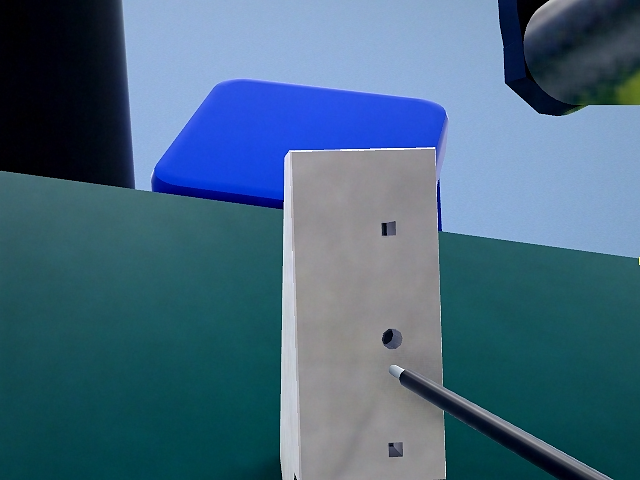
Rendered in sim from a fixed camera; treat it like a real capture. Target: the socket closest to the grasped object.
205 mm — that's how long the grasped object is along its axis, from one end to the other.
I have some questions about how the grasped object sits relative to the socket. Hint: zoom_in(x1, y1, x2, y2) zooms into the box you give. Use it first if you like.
zoom_in(330, 290, 470, 430)
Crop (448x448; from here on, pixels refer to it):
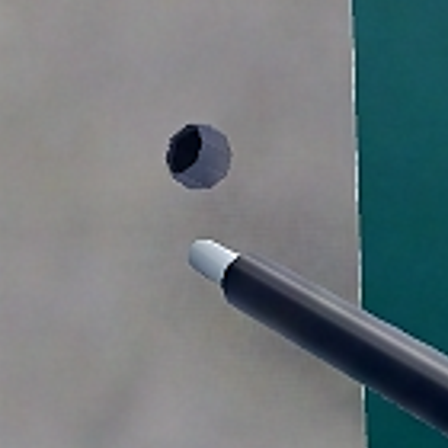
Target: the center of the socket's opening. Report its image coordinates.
(199, 156)
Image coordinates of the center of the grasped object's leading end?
(202, 255)
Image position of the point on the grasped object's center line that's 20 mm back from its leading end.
(300, 312)
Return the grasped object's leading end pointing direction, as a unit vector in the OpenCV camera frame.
[-0.26, -0.07, 0.96]
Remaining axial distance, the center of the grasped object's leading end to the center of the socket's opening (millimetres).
Hard to tell when looking along the axis: roughly 0 to 6 mm. A look from the side would settle it.
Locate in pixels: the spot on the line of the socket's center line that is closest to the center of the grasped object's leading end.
(205, 159)
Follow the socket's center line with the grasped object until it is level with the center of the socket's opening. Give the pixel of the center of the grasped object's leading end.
(196, 251)
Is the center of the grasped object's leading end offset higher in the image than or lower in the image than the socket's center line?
Lower
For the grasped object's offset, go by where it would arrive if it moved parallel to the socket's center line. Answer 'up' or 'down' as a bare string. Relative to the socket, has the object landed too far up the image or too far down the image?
down
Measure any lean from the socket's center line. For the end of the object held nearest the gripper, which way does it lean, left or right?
right
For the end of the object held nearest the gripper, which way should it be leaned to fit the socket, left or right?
left
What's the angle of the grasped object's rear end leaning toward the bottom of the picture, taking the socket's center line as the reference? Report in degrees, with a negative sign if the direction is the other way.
5
